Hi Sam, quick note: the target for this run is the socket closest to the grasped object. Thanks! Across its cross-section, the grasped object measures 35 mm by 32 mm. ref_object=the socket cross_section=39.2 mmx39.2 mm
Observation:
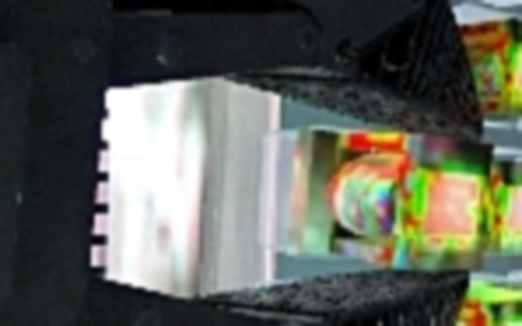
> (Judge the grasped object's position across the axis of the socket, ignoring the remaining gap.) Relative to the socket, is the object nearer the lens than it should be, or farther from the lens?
Nearer
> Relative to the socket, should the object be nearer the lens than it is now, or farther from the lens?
Farther
